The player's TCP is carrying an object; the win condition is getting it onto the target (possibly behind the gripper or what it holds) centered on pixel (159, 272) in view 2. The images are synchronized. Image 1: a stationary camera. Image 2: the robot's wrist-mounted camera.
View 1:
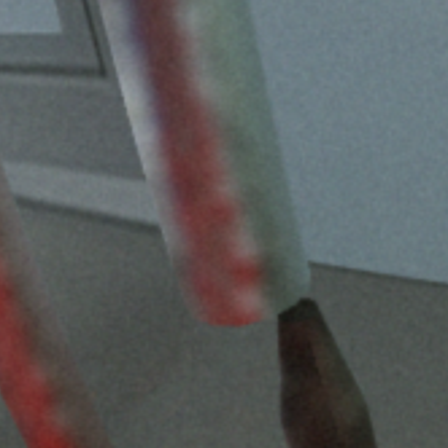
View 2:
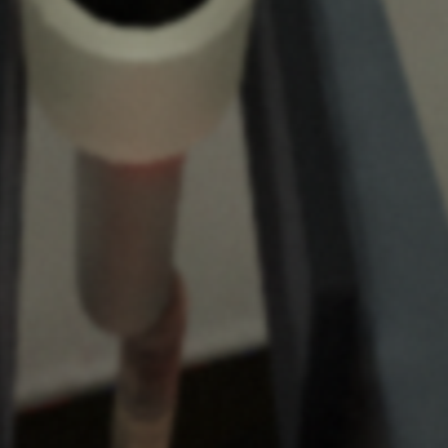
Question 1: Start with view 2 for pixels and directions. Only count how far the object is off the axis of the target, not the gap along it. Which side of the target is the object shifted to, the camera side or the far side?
The camera side, 1.9 mm.
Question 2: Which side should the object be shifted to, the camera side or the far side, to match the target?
The far side, 1.9 mm.
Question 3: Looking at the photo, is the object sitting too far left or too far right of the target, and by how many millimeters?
Too far left, 4.5 mm
